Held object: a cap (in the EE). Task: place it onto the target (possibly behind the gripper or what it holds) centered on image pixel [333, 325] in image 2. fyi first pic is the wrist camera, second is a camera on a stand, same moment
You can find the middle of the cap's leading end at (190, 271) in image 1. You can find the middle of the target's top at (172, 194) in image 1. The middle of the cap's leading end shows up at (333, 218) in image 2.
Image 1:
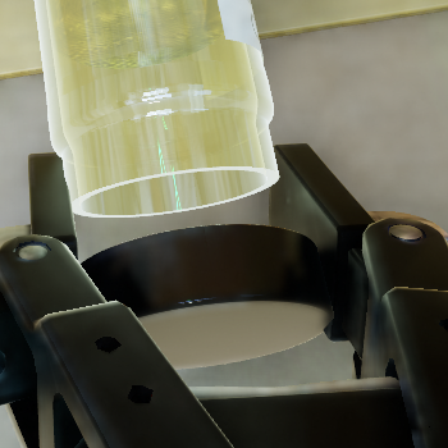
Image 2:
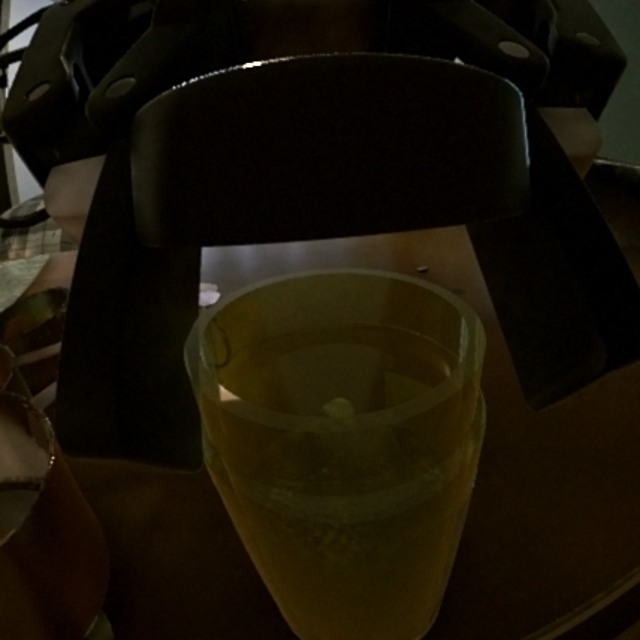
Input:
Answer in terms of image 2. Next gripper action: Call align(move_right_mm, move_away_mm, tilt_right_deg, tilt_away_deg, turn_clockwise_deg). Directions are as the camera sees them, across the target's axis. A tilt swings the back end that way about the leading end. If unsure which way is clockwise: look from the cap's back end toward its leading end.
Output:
align(-0.7, -0.1, 3, -12, 0)
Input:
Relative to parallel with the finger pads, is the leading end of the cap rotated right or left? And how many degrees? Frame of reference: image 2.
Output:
2° left
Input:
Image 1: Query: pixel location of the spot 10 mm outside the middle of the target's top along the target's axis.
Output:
(182, 249)
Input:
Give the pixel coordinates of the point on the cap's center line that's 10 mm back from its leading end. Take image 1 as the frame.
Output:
(200, 327)
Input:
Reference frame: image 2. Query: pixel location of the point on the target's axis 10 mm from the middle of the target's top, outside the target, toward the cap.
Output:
(329, 251)
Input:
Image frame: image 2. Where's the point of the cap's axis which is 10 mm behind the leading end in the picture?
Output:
(327, 132)
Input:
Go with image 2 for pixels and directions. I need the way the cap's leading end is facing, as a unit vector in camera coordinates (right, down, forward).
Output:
[0.07, 0.99, 0.14]
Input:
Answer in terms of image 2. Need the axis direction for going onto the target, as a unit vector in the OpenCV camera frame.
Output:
[0.00, 0.94, 0.33]
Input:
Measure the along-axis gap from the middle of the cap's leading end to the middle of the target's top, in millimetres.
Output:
14.0
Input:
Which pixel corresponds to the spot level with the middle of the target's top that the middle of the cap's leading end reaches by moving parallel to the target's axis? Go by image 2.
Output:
(338, 324)
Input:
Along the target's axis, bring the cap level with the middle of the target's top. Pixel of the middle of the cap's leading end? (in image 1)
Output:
(176, 194)
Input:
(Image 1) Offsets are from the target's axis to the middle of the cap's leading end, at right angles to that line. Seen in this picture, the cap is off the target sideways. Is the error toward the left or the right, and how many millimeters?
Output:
Toward the right, 0.7 mm
